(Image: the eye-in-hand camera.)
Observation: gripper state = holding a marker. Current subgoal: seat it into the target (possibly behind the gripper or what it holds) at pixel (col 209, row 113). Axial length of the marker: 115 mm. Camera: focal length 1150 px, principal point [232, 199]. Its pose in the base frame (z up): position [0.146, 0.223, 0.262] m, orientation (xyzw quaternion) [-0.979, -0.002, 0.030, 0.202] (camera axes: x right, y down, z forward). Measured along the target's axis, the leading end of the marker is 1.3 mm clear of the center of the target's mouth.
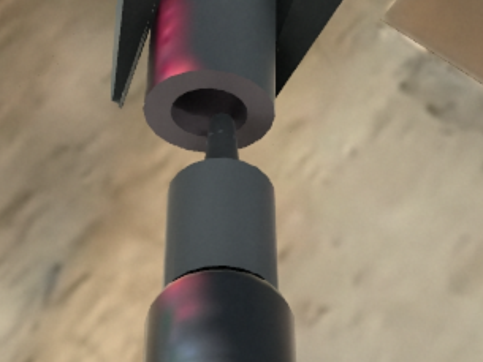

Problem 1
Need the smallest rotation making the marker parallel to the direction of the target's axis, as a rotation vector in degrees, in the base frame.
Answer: [10, 0, -2]
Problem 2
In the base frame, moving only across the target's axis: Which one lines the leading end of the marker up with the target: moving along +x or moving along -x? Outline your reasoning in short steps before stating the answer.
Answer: Move right ≈ -1.5 mm, along [1.00, -0.02, -0.09]
Move to the far side ≈ 0.3 mm, along [-0.09, -0.20, -0.98]
x: -1.5 × 1.0 + 0.3 × -0.09 = -1.5 mm
Final answer: -x
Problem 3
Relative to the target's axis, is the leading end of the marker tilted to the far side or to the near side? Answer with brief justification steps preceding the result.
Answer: Leading end at [221, 120]
30 mm back along its center line: [220, 325]
If it were straight, that would be at [212, 353]
The difference has a component of 24.4 px to the near side
At about 4.72 px/mm, that's 24.4 / 4.72 = 5.2 mm
Its tail end leans asin(5.2 / 30) = 10° that way, so its leading end points to the far side
Final answer: far side
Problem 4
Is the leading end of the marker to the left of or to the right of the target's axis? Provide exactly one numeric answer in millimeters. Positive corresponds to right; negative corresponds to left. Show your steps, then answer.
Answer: Leading end at [221, 120], target at [209, 113]
Gap along the axis ≈ 1.3 mm
Pushed straight in, it lands at [222, 112]
Its miss has a component of 13.0 px right
Scale that way ≈ 8.58 px/mm
Offset = 13.0 / 8.58 = 1.5 mm
Final answer: 1.5
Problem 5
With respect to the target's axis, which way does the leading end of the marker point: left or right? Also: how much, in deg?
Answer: left, 1°
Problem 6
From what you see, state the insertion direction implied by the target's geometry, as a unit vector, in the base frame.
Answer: [0.00, 0.98, -0.20]
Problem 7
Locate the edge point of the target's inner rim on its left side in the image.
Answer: [170, 111]
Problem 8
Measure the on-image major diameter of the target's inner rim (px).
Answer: 77 px
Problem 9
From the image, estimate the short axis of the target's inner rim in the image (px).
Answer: 48 px
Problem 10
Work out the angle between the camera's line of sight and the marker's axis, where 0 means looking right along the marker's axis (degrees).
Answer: 41°
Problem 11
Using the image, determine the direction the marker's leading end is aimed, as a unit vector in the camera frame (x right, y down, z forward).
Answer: [0.00, -0.71, 0.70]
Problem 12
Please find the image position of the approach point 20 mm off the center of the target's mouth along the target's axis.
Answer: [201, 259]
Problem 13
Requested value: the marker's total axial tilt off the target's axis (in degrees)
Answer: 10°
